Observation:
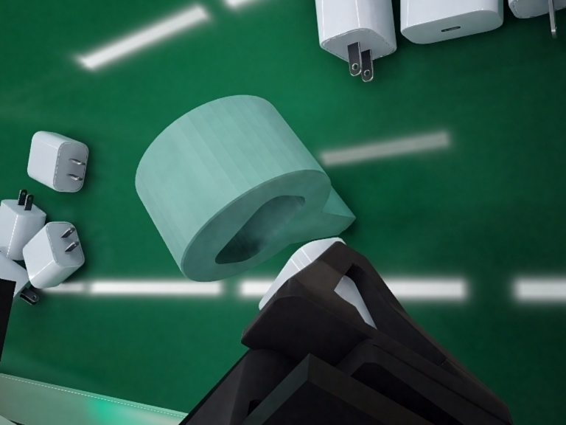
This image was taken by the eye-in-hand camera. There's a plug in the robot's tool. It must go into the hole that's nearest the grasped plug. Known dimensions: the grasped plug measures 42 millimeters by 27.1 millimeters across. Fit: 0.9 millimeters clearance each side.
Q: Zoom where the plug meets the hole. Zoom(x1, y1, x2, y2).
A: zoom(170, 160, 380, 370)
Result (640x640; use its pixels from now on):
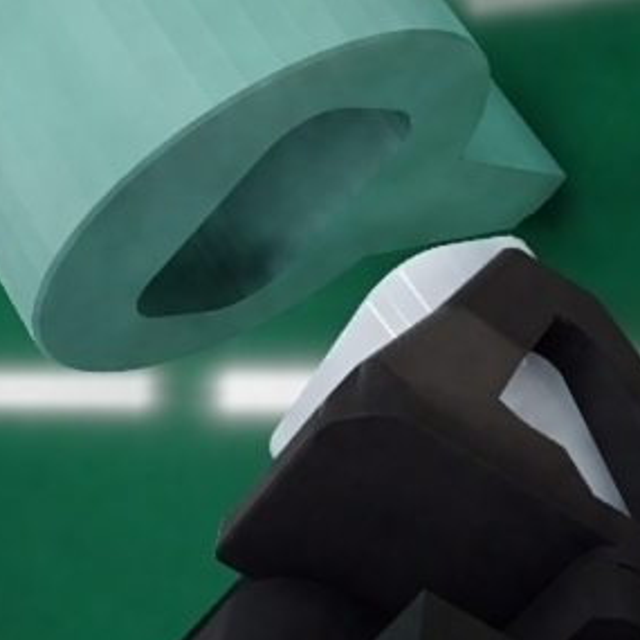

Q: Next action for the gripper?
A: Tilt the plug's back end 6° farther from the camera, pivoting on its leading end. Twist it 11° clockwise, as seen from its back end. Shift the plug 3.4 mm left. Then slide it straight in.
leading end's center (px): (392, 346)
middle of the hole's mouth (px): (274, 216)
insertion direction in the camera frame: [-0.53, -0.75, 0.39]
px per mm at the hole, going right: 7.3
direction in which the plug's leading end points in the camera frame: [-0.52, -0.70, 0.48]
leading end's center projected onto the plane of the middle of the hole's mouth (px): (294, 201)
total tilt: 6°
